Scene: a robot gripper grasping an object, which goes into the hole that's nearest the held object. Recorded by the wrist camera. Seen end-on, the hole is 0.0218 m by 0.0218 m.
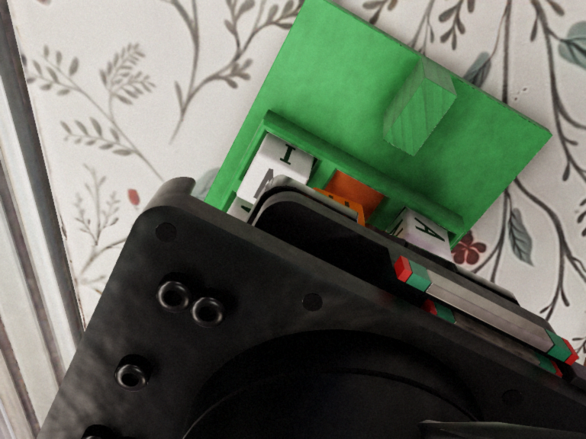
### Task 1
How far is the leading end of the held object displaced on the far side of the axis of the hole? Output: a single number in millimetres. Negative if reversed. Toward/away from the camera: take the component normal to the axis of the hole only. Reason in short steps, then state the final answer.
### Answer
Leading end at (327, 217), hole at (347, 206)
Gap along the axis ≈ 7.9 mm
Pushed straight in, it lands at (329, 207)
Its miss has a component of 3.0 px further from the camera
Scale that way ≈ 2.25 px/mm
Offset = 3.0 / 2.25 = 1.3 mm
Answer: 1.3

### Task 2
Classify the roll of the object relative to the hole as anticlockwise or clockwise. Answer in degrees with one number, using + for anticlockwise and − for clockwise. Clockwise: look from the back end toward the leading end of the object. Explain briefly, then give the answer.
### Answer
Across its leading end, its midline runs from (302, 208) to (352, 226)
Matched to the hole, that would run from (304, 205) to (350, 229)
So it's rolled about 7° anticlockwise
Answer: 7

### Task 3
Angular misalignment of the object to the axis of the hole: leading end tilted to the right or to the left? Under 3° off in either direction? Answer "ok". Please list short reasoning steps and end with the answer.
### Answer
Leading end at (327, 217)
10 mm back along its center line: (328, 229)
If it were straight, that would be at (325, 231)
The difference has a component of 2.4 px to the right
At about 2.8 px/mm, that's 2.4 / 2.8 = 0.9 mm
Its back end leans asin(0.9 / 10) = 5° that way, so its leading end points to the left
Answer: left
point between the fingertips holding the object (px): (328, 228)
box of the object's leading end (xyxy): [293, 185, 363, 248]
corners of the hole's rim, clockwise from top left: (336, 168), (390, 198), (357, 242), (306, 214)
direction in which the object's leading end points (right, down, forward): [0.05, -0.44, 0.90]
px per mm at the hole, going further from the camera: 2.3
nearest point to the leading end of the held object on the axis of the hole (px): (346, 217)
